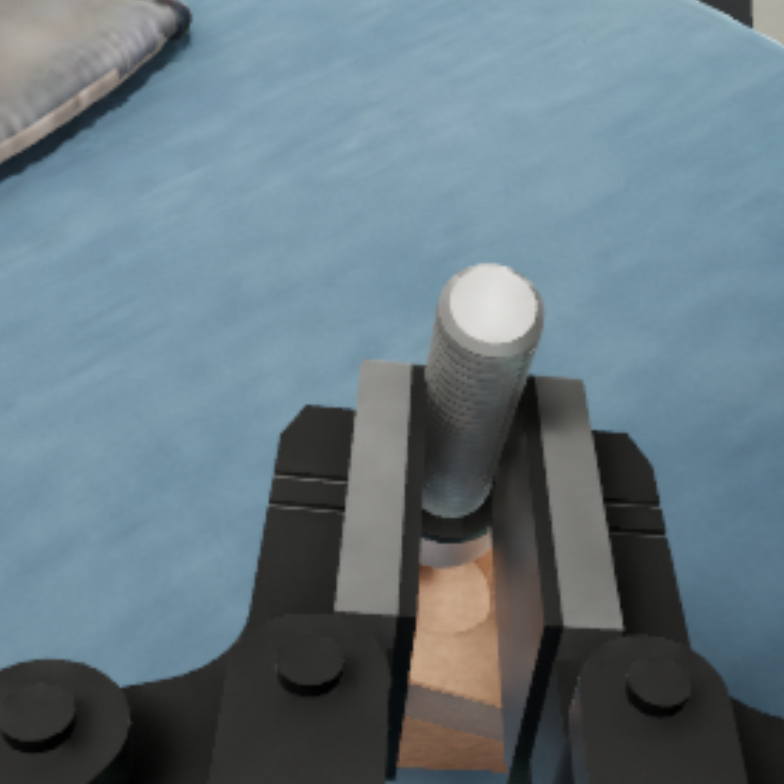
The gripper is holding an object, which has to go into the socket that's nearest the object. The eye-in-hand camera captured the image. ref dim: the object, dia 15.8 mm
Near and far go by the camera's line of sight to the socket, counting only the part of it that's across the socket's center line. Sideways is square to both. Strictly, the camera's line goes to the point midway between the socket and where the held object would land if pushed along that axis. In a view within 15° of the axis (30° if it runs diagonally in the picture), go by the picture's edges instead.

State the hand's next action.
Swing the object's back end 3.2 deg right, pivoting on its leading end. Move the object 4 mm right. Then guide it straight in.
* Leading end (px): (441, 510)
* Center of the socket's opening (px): (444, 573)
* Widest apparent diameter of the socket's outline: 122 px
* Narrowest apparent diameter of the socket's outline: 114 px
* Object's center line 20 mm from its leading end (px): (458, 443)
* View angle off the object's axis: 22.4 deg
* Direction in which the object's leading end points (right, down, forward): [-0.16, 0.38, 0.91]
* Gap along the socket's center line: 21 mm
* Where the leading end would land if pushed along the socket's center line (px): (418, 564)
